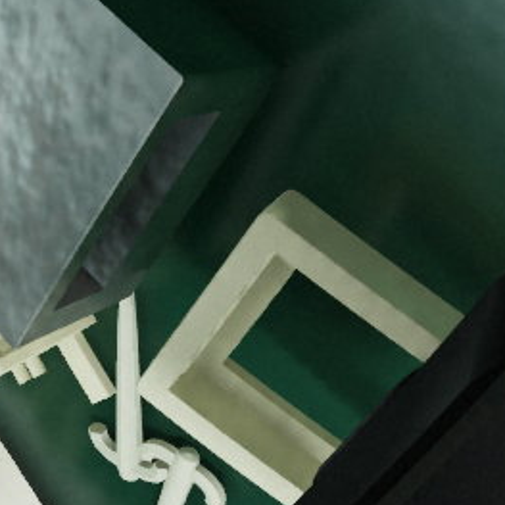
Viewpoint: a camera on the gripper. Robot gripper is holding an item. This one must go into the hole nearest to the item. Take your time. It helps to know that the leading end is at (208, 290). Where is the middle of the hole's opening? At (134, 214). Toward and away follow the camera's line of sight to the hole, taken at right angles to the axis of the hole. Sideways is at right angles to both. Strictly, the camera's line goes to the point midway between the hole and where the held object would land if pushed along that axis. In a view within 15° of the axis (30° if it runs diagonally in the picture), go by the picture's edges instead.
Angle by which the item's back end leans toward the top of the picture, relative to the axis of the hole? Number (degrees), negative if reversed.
5

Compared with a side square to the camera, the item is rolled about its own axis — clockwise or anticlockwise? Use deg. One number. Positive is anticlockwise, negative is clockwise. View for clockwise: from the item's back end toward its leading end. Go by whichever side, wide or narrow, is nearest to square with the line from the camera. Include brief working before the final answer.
Across its leading end, its midline runs from (149, 372) to (276, 196)
Square to the camera, that would run from (129, 387) to (287, 192)
So it's rolled about 31° anticlockwise
Answer: 31

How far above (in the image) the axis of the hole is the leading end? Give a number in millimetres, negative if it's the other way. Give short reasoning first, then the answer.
Leading end at (208, 290), hole at (134, 214)
Gap along the axis ≈ 22.5 mm
Pushed straight in, it lands at (132, 217)
Its miss has a component of 3.2 px toward the bottom of the picture
Scale that way ≈ 4.74 px/mm
Offset = 3.2 / 4.74 = 0.7 mm
Answer: -0.7

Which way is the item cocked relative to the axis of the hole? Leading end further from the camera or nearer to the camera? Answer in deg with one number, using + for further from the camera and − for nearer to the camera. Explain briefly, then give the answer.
If it were straight, the item would be seen about 78° from end-on
It's seen about 85° from end-on
Its back end leans 85 - 78 = 7° further from the camera, so its leading end points nearer to the camera
Answer: -7

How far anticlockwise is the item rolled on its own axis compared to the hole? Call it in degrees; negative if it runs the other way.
-1

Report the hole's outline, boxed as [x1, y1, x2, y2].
[52, 110, 221, 311]

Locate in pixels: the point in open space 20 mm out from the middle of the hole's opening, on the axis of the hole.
(201, 279)

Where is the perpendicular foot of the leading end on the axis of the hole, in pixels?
(210, 288)
